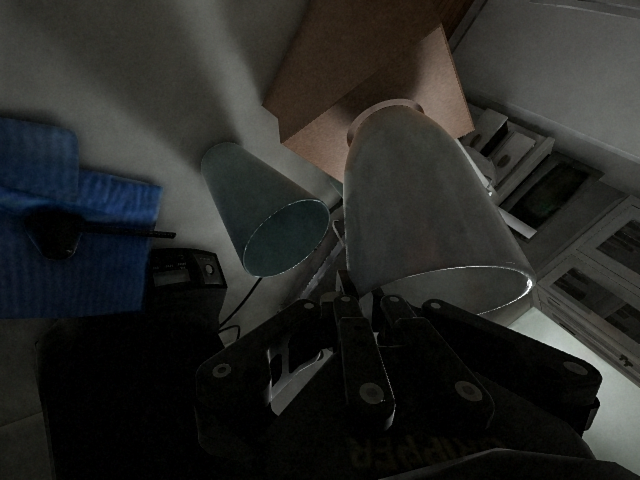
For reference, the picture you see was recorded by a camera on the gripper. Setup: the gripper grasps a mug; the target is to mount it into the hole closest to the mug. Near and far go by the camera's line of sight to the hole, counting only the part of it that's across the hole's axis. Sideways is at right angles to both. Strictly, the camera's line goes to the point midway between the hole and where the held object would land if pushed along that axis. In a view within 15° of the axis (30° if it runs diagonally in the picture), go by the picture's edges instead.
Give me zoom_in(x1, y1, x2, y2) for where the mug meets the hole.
zoom_in(240, 10, 570, 340)
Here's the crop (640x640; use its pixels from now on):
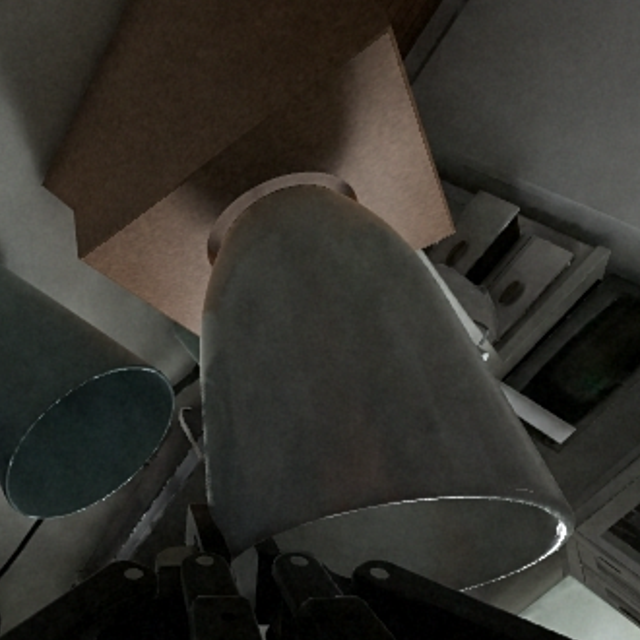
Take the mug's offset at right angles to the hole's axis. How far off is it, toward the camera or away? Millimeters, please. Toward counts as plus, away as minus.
+11 mm
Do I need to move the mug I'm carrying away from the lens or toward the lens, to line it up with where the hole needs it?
I need to move it away from the lens.
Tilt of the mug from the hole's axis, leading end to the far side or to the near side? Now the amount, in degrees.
far side, 13°
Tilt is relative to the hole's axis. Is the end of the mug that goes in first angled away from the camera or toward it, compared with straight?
away
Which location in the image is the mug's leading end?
(288, 250)
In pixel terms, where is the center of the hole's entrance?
(280, 236)
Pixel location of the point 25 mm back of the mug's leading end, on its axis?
(298, 287)
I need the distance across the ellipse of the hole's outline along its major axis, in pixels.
161 px
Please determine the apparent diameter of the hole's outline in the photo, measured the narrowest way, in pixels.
99 px
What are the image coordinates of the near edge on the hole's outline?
(265, 181)
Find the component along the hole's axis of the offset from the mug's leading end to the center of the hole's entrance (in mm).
18 mm
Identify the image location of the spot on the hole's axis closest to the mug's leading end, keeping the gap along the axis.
(288, 265)
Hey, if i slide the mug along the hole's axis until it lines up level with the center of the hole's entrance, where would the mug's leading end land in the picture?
(279, 220)
